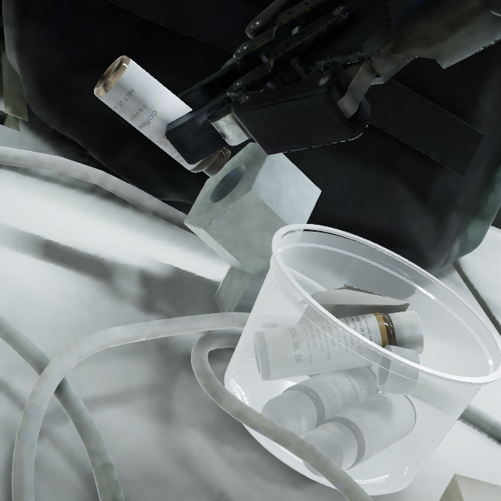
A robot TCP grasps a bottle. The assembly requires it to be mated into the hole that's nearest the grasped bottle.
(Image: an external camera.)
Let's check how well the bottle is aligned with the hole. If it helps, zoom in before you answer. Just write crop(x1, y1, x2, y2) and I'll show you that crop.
crop(110, 30, 320, 240)
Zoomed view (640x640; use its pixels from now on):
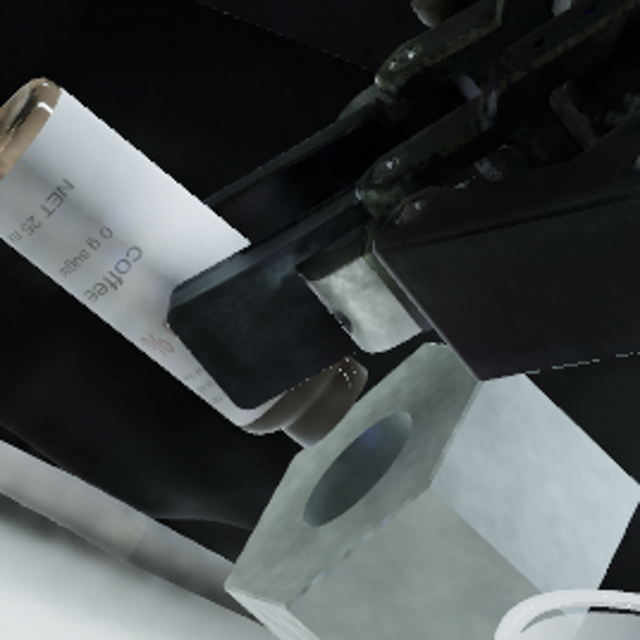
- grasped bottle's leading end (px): (334, 408)
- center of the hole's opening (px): (356, 469)
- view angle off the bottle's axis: 75°
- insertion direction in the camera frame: [0.69, 0.63, 0.36]
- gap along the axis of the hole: 11.8 mm
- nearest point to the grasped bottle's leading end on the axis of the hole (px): (306, 422)
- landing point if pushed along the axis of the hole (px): (385, 455)
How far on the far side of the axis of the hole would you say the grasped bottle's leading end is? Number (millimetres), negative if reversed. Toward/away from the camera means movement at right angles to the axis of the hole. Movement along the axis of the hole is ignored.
-6.0
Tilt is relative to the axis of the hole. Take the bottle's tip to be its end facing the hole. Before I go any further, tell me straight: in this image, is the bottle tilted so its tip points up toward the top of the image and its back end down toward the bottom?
Yes
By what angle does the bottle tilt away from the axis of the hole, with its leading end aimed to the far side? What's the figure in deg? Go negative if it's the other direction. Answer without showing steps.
-2
